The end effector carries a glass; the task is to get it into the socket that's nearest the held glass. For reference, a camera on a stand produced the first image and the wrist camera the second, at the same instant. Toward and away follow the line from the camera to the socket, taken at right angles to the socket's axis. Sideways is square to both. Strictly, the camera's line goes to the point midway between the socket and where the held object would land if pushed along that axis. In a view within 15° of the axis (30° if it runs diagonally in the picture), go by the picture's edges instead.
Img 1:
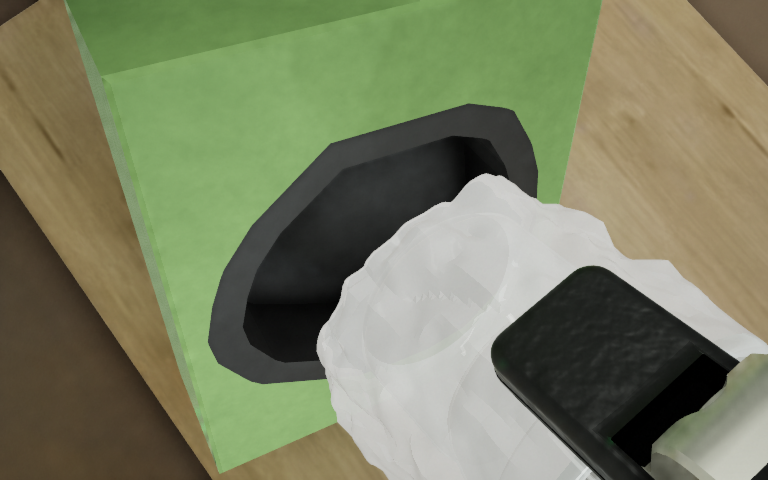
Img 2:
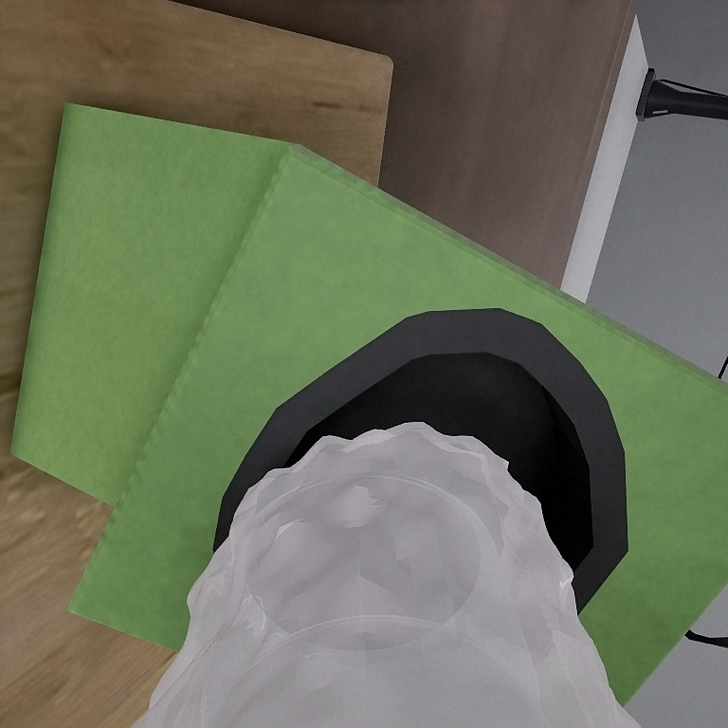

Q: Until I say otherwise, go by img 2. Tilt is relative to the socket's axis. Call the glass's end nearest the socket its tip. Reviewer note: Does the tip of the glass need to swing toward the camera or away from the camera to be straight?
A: The tip needs to swing 7° away from the camera.

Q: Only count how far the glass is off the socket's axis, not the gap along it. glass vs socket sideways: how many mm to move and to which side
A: 9.9 mm, right

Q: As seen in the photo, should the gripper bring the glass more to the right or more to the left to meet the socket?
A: It should bring it more to the right.

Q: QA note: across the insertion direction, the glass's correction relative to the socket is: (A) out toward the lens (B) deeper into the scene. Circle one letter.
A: A

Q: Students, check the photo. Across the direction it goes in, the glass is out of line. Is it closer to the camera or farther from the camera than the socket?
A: Farther
